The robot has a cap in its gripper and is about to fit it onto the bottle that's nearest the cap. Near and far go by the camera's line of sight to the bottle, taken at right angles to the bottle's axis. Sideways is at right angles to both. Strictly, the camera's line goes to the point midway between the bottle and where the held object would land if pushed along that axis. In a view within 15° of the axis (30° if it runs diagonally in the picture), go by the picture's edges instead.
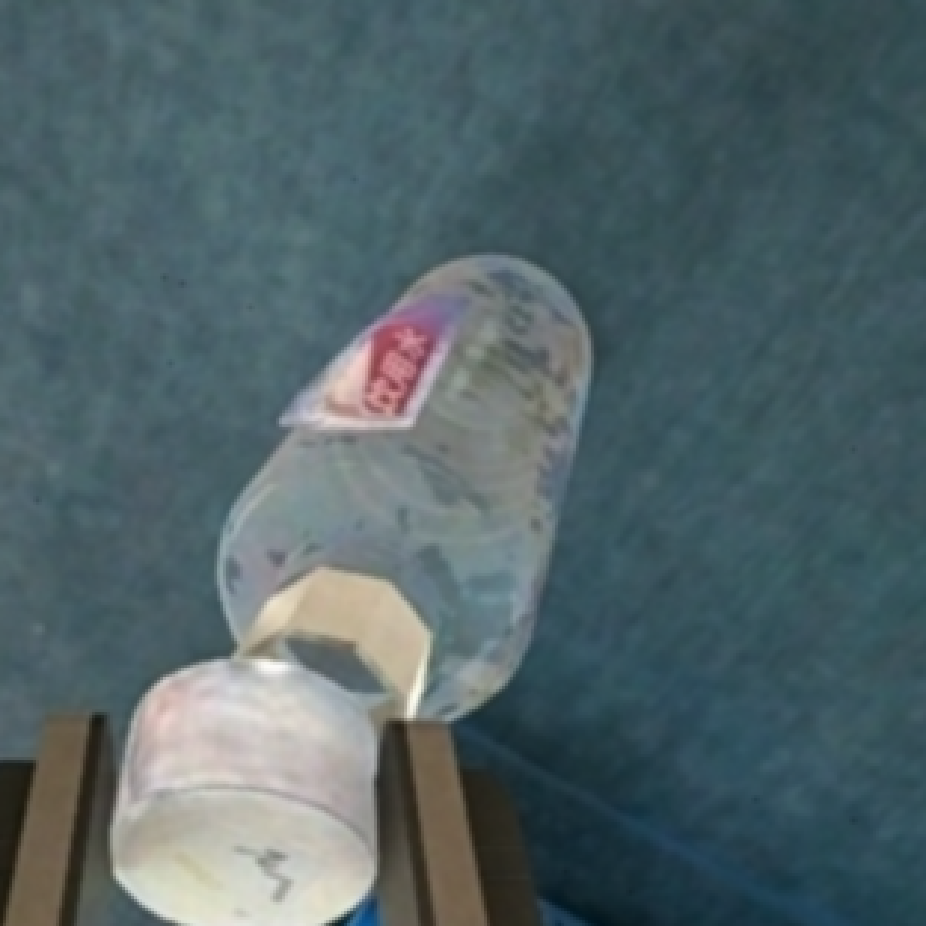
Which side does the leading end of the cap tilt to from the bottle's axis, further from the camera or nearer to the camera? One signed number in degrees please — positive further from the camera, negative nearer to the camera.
-7
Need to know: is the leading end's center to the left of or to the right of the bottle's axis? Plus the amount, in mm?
left, 6 mm
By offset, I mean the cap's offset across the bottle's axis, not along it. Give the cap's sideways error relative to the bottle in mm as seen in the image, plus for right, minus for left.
-6 mm
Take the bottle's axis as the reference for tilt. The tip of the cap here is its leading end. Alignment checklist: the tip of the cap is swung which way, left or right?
left
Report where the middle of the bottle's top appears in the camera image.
[313, 710]
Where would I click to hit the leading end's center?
[254, 737]
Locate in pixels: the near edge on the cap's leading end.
[297, 659]
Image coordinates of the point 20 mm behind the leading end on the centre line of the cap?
[242, 862]
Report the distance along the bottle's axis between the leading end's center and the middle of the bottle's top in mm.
10 mm
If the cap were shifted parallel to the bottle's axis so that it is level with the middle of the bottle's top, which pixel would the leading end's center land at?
[276, 697]
